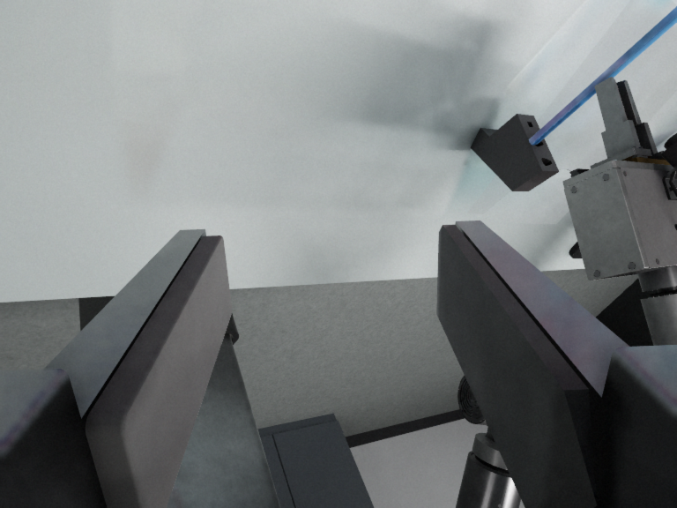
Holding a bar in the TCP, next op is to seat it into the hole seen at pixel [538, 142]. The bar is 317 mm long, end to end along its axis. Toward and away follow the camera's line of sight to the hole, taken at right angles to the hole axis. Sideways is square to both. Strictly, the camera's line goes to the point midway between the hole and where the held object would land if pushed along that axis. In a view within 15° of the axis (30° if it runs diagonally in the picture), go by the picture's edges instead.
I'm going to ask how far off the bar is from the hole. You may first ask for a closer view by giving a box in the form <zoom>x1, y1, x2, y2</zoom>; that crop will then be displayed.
<zoom>490, 80, 590, 180</zoom>
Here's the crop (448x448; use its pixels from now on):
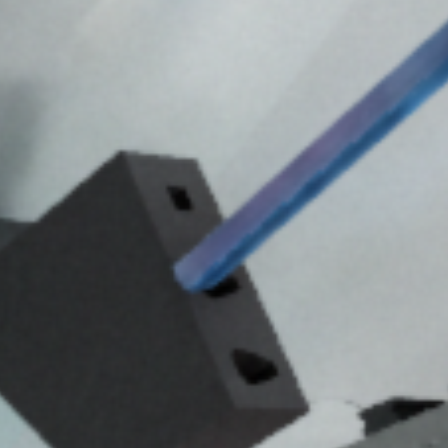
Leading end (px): (194, 279)
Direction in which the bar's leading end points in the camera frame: [-0.43, 0.48, 0.77]
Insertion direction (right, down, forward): [-0.44, 0.39, 0.81]
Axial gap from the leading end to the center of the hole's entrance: 2.3 mm
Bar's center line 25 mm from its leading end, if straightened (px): (282, 214)
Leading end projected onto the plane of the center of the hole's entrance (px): (187, 285)
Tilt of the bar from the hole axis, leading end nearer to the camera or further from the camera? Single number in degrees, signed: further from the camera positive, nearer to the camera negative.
-3.1
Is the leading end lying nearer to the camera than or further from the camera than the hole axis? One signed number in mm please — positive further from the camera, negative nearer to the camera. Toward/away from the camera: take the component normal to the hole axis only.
-11.4
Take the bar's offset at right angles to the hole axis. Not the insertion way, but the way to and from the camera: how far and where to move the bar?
11.4 mm farther from the camera
